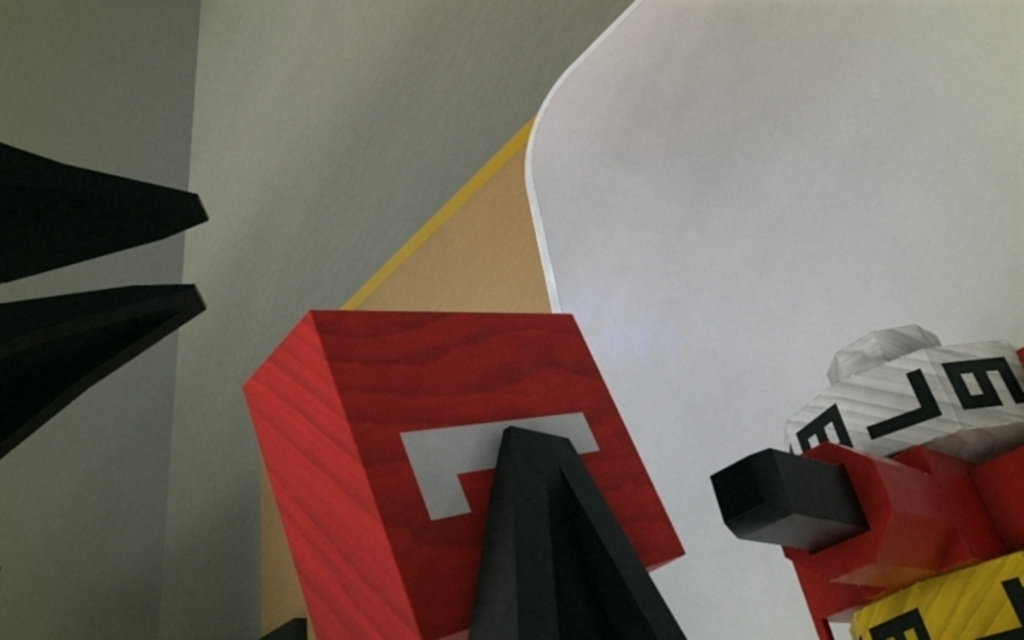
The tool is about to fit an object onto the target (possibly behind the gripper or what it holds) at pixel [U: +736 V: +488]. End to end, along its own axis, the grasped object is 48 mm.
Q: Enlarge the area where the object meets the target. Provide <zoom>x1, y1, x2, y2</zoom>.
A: <zoom>340, 160, 820, 640</zoom>
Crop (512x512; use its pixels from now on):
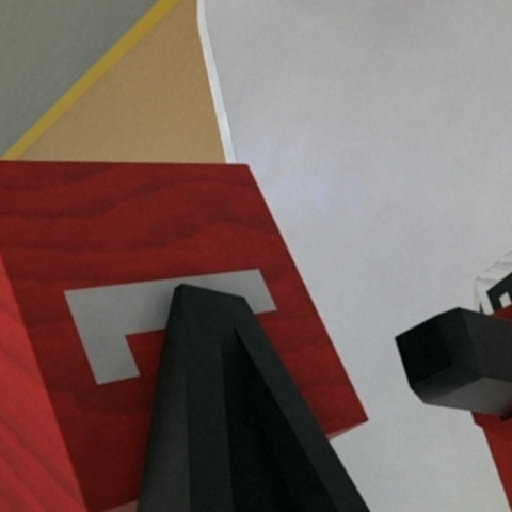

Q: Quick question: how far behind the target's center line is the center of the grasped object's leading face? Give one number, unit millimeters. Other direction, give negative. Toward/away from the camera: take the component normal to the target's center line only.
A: 8

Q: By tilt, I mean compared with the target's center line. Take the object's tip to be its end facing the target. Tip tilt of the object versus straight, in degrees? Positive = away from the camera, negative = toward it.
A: +8.2°

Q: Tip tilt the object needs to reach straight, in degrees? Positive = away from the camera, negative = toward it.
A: -8.2°

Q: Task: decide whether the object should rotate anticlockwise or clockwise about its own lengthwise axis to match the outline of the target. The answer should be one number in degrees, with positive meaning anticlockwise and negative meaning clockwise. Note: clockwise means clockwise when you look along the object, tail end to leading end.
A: -6.1

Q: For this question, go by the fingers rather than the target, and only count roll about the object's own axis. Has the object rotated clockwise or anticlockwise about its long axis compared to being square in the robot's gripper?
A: anticlockwise

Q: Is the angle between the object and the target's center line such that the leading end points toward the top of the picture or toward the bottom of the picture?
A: up

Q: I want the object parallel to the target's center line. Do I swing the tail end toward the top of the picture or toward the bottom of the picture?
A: up

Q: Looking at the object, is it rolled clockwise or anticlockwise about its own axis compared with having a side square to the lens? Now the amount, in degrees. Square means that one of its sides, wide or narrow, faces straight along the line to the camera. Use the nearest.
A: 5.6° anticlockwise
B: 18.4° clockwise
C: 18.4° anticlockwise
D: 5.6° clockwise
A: C
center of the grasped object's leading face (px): [261, 313]
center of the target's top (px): [423, 350]
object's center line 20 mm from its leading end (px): [163, 330]
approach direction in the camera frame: [0.76, 0.24, 0.60]
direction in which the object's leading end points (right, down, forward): [0.70, 0.00, 0.72]
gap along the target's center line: 28 mm
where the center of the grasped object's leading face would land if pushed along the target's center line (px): [383, 339]
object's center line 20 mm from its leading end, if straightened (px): [153, 291]
